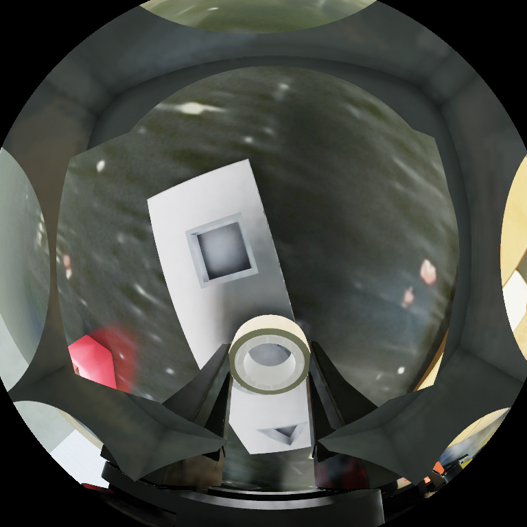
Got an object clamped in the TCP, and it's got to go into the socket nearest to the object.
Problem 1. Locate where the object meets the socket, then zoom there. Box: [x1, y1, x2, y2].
[200, 220, 430, 450]
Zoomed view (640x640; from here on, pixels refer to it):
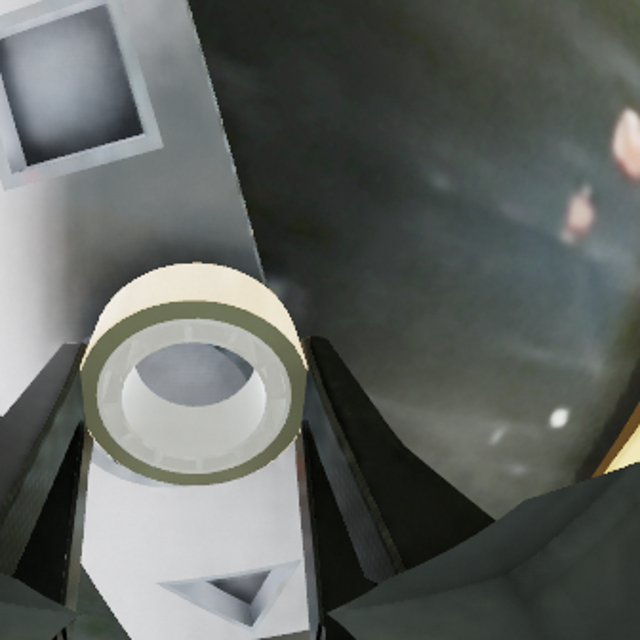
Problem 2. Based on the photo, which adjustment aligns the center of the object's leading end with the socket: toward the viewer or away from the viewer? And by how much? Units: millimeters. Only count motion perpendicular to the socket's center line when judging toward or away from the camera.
away, 21.6 mm
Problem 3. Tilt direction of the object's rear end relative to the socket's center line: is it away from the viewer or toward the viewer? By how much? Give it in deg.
away, 0.3°
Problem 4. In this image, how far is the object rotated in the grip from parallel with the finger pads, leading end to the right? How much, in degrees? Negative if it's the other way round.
0.3
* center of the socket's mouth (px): (162, 411)
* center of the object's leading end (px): (195, 357)
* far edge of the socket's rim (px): (155, 475)
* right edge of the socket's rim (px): (252, 418)
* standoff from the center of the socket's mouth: 9.8 mm
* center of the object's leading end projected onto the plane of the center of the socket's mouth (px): (196, 335)
